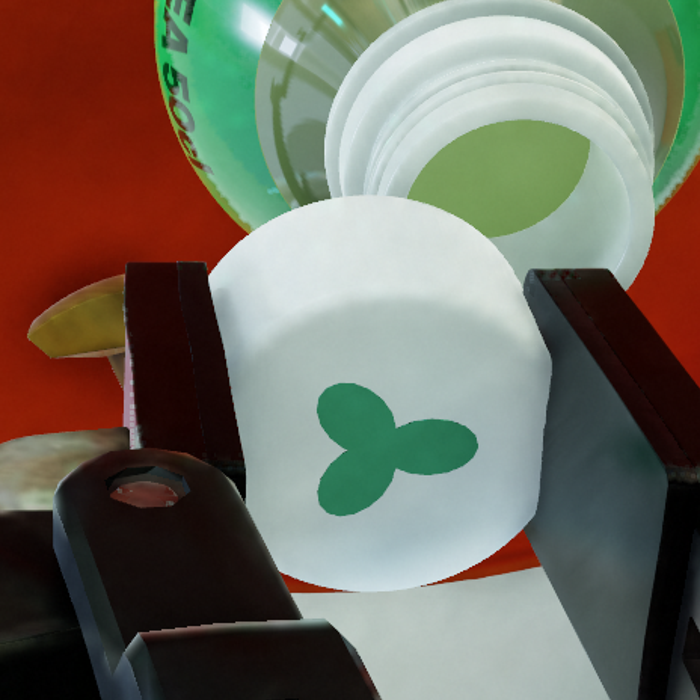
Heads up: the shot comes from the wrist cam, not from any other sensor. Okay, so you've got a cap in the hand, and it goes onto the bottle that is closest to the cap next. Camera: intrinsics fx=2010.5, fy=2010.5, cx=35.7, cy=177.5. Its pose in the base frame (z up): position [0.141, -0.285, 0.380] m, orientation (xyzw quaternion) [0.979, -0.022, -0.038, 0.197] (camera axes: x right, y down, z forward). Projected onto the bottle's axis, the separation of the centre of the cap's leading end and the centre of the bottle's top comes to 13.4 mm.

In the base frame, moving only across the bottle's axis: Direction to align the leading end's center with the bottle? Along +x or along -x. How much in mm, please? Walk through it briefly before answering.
Move right ≈ 16.6 mm, along [0.97, 0.25, 0.00]
Move to the far side ≈ -0.9 mm, along [0.25, -0.97, 0.00]
x: 16.6 × 0.97 + -0.9 × 0.25 = 15.9 mm
=> +x, 15.9 mm
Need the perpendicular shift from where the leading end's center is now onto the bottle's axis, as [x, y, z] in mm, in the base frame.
[15.8, 4.9, 0.0]
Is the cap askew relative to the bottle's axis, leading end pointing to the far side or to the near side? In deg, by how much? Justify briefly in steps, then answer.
If it were straight, the cap would be seen about 28° from end-on
It's seen about 32° from end-on
Its back end leans 32 - 28 = 4° to the far side, so its leading end points to the near side
=> near side, 4 degrees
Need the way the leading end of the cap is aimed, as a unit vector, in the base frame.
[-0.07, 0.06, -1.00]
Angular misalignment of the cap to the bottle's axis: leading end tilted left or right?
left
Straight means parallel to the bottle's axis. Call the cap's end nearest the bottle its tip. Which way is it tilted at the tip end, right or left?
left
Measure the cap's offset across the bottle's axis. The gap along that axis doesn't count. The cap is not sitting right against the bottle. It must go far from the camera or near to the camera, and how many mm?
Near to the camera, by 0.9 mm.
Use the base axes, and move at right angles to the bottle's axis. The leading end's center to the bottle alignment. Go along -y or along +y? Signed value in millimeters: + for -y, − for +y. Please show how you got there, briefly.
Move right ≈ 16.6 mm, along [0.97, 0.25, 0.00]
Move to the far side ≈ -0.9 mm, along [0.25, -0.97, 0.00]
y: 16.6 × 0.25 + -0.9 × -0.97 = 5.0 mm
=> -5.0
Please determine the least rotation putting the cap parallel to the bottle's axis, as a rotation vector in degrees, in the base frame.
[-3, -4, 0]
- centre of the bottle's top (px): (516, 226)
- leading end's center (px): (354, 345)
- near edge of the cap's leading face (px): (312, 197)
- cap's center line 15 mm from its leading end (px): (381, 439)
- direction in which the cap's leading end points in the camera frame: [0.00, -0.44, 0.90]
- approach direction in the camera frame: [0.07, -0.39, 0.92]
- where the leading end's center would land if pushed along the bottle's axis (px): (343, 279)
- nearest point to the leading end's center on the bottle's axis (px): (539, 290)
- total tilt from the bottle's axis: 5 degrees
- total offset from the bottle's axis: 16.6 mm
